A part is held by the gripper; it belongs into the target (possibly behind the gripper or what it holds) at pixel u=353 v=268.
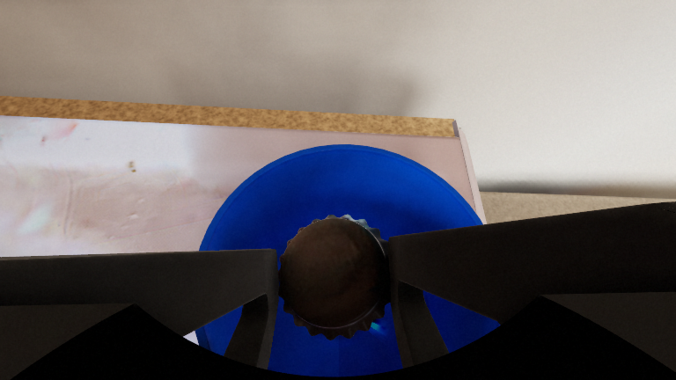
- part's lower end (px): (335, 272)
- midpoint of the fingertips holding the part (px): (332, 267)
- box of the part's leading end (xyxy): [275, 214, 397, 340]
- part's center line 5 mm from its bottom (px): (331, 269)
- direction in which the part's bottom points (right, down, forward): [0.20, 0.40, 0.90]
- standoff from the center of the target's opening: 11.5 mm
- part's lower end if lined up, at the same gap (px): (357, 255)
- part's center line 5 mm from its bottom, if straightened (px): (336, 267)
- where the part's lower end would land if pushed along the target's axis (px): (332, 283)
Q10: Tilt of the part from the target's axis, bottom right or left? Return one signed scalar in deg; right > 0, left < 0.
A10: 13
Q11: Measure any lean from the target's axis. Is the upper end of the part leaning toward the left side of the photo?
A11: Yes
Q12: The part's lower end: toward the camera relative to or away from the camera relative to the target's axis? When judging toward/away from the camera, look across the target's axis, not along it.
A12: toward
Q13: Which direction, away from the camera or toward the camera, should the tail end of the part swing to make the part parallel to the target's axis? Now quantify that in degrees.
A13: away, 11°
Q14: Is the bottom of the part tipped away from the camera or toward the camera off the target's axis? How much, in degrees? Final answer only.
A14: away, 11°
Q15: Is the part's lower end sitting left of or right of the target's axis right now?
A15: left
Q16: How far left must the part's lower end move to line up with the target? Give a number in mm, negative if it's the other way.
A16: -4.6
